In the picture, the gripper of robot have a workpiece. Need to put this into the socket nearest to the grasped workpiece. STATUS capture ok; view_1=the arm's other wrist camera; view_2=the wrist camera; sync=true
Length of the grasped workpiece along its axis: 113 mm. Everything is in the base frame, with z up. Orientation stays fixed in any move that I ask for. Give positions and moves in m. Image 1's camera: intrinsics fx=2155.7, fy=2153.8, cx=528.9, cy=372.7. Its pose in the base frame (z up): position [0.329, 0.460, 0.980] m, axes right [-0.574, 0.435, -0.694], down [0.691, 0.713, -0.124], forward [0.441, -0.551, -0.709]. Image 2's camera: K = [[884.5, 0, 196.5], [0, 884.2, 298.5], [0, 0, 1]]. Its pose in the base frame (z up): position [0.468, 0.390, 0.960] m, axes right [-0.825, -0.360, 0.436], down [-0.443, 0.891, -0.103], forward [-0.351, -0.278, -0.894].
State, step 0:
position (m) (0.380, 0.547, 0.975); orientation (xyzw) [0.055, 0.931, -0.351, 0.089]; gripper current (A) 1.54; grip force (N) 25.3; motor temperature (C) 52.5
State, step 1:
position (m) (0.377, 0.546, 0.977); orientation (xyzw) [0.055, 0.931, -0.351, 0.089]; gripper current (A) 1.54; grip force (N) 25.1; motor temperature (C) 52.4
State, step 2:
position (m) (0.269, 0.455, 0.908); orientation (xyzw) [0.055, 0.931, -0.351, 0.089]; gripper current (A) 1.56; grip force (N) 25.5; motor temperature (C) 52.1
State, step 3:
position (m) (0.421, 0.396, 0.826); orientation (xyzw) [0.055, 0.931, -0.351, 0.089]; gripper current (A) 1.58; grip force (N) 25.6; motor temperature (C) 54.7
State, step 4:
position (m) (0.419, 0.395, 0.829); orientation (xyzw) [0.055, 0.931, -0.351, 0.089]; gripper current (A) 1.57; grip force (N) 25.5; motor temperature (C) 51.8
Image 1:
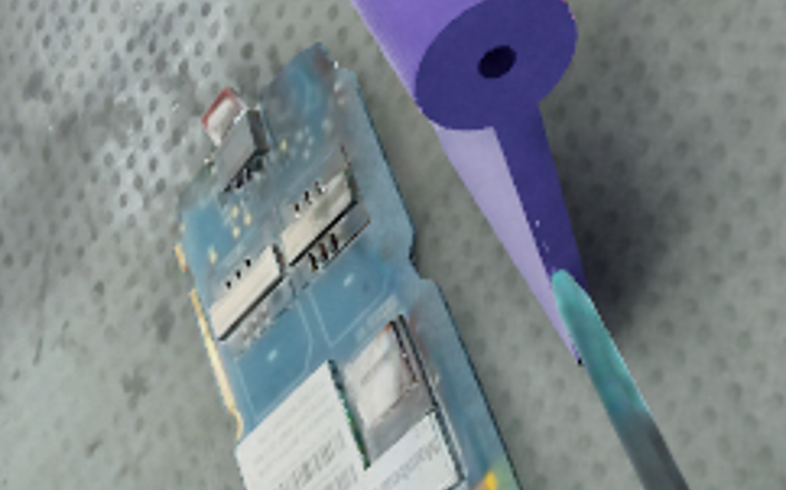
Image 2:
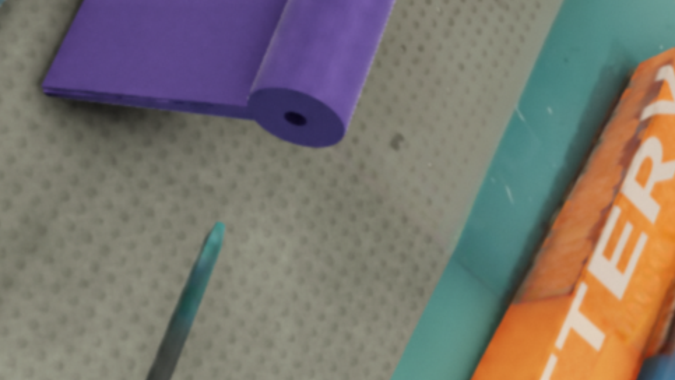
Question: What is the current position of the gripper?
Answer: (0.419, 0.395, 0.829)
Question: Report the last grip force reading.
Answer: 25.5 N
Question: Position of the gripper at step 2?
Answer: (0.269, 0.455, 0.908)
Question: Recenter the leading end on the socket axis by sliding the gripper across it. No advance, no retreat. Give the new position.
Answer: (0.412, 0.395, 0.827)
